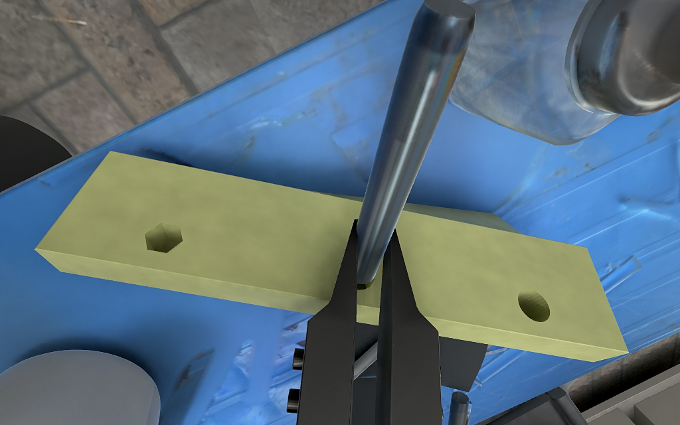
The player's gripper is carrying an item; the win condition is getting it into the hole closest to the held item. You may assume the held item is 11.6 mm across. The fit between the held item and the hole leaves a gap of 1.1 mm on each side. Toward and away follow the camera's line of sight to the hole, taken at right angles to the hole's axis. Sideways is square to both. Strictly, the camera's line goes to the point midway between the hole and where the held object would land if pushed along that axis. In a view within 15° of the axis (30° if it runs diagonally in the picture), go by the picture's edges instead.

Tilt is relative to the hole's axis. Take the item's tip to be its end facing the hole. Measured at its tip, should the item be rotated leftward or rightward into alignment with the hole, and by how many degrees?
Leftward, 4.9°
